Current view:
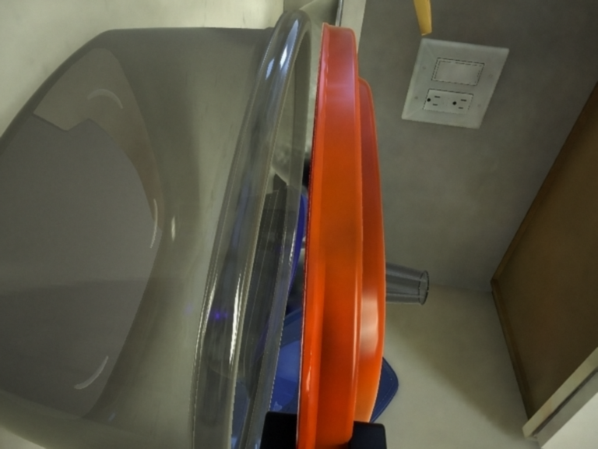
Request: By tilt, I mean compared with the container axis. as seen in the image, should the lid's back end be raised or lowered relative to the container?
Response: it should be lowered.

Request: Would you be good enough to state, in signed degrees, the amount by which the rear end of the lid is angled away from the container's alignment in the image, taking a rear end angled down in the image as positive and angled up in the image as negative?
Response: -5.0°

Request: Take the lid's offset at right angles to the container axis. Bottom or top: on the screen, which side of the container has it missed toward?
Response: top

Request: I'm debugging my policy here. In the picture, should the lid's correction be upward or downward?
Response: Downward
